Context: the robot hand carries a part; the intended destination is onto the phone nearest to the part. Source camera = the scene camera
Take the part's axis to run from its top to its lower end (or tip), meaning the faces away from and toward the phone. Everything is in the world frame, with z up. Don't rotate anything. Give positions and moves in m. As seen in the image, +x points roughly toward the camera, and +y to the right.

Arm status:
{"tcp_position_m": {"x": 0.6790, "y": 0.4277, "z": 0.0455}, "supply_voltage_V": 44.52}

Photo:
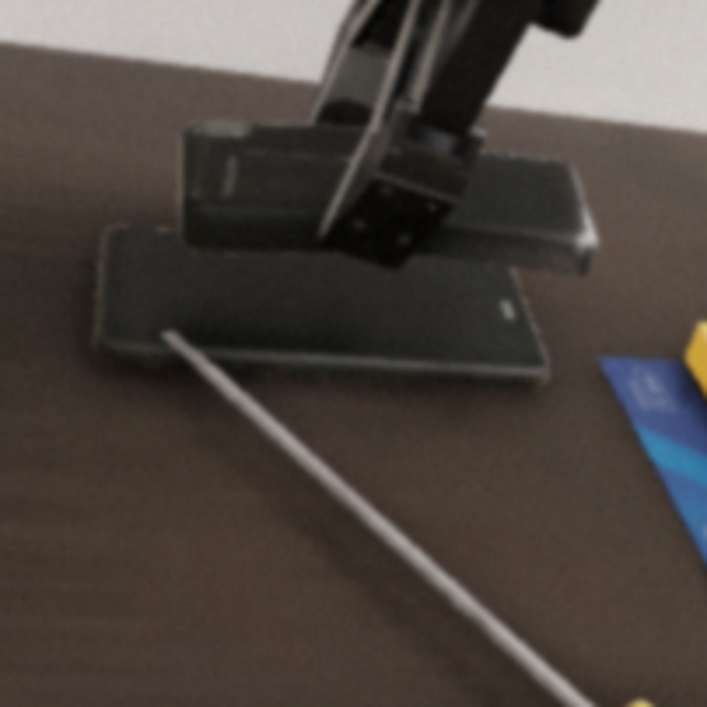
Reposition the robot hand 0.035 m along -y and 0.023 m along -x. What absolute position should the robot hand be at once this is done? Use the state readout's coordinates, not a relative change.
{"x": 0.6560, "y": 0.3927, "z": 0.0455}
